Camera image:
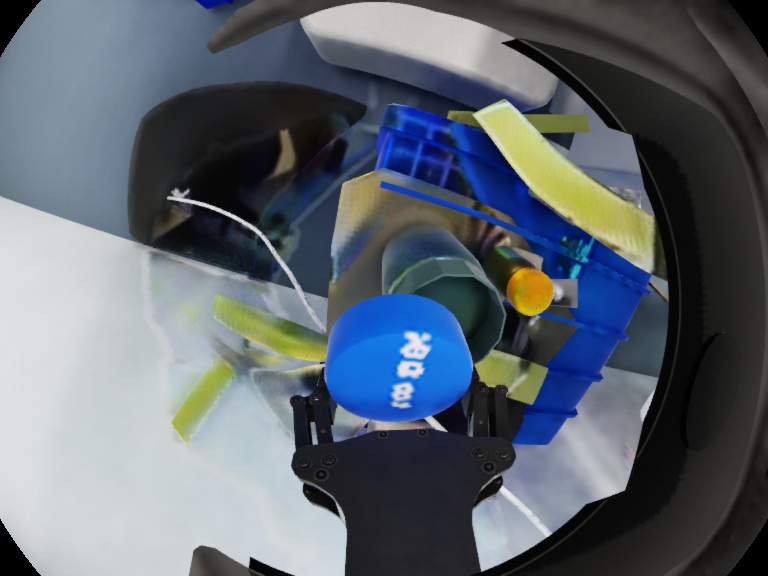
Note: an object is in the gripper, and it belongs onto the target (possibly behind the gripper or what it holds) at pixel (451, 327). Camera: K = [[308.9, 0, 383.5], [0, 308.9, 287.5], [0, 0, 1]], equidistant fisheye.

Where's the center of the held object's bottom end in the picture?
(395, 347)
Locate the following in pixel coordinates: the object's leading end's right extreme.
(462, 332)
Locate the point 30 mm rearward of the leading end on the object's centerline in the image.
(399, 391)
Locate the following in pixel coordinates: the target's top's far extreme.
(459, 371)
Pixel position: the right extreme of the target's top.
(506, 312)
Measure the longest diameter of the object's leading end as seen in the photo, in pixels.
133 px
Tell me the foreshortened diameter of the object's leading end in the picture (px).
94 px
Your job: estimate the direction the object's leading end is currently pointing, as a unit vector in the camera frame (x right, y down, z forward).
[-0.03, -0.56, 0.83]
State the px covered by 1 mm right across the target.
1.7
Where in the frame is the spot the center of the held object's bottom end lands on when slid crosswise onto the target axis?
(455, 335)
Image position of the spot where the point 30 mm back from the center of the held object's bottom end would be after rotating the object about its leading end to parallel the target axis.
(398, 382)
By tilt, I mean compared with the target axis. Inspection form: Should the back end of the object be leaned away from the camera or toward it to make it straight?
The back end should be leaned 11° toward the camera.
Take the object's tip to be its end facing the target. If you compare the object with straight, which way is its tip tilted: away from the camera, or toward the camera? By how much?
Toward the camera, 11 degrees
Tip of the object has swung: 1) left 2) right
2
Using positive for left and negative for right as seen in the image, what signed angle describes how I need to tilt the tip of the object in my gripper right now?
2°
